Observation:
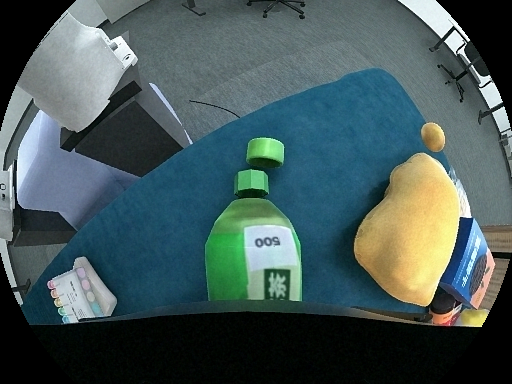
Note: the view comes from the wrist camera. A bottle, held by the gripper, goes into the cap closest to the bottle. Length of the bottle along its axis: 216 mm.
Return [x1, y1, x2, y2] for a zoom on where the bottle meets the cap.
[160, 100, 320, 260]
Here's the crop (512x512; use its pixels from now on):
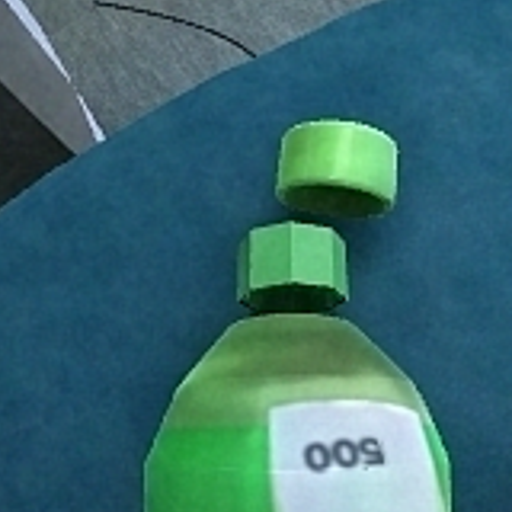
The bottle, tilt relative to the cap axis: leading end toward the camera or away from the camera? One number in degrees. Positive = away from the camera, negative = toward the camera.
10
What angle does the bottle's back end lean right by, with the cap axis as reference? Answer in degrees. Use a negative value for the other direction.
7
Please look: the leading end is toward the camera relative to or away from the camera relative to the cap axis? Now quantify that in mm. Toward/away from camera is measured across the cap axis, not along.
Hard to tell from this view: somewhere between 16.0 mm toward and 4.0 mm toward. A closer look or another angle would help.
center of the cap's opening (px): (334, 201)
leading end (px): (291, 244)
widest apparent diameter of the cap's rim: 105 px
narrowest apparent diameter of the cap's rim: 31 px
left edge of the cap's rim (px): (282, 195)
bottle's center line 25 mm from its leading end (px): (293, 345)
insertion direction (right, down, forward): [0.11, -0.98, 0.13]
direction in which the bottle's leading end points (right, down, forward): [-0.02, -0.95, 0.30]
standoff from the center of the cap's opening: 13.6 mm
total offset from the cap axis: 11.2 mm
